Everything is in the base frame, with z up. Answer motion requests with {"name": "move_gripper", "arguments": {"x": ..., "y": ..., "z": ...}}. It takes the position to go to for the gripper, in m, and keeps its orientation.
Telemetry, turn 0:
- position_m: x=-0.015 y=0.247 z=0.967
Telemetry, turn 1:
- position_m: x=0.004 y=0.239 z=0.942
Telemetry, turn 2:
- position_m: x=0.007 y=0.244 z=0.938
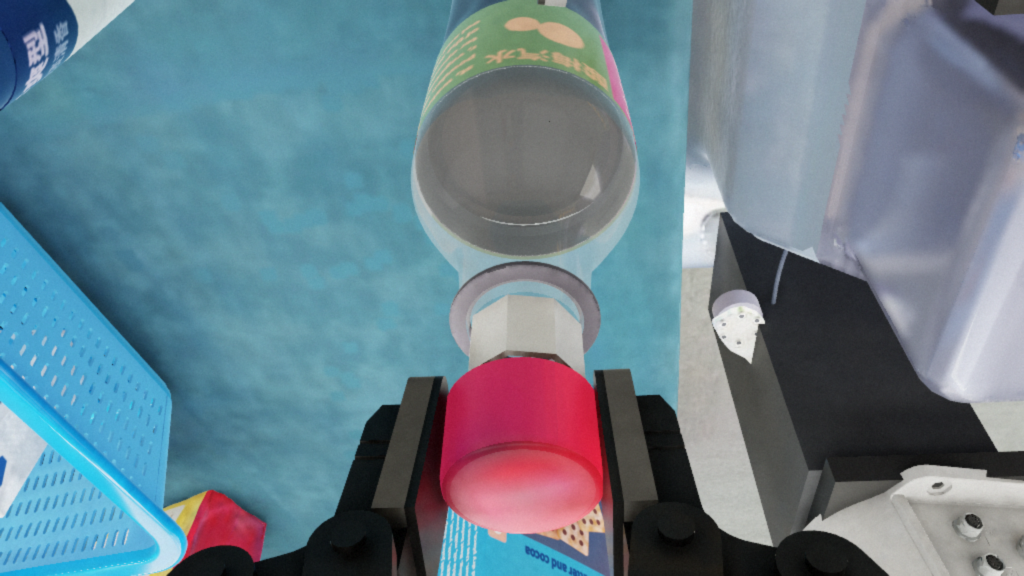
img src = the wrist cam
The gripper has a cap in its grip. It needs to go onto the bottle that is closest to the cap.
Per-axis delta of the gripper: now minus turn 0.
x=0.022 y=-0.003 z=-0.029
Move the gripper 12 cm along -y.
{"name": "move_gripper", "arguments": {"x": 0.007, "y": 0.124, "z": 0.938}}
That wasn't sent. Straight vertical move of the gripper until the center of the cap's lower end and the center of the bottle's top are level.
{"name": "move_gripper", "arguments": {"x": 0.007, "y": 0.244, "z": 0.936}}
